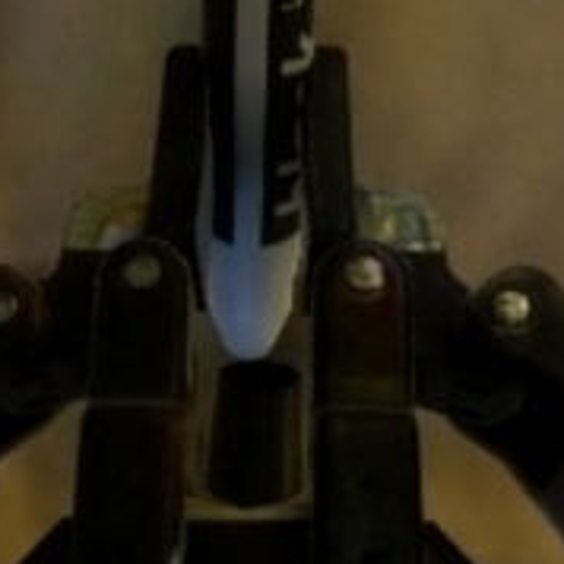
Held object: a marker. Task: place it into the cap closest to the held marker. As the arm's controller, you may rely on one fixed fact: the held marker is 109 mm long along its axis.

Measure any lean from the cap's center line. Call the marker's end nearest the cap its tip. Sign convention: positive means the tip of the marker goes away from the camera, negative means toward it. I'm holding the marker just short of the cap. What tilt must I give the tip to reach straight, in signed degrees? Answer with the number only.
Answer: -22

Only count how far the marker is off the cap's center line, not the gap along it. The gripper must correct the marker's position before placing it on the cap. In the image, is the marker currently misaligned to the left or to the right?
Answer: To the left

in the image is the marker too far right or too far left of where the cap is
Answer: too far left

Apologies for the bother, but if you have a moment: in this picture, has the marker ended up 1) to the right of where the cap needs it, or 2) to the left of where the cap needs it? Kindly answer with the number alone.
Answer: 2
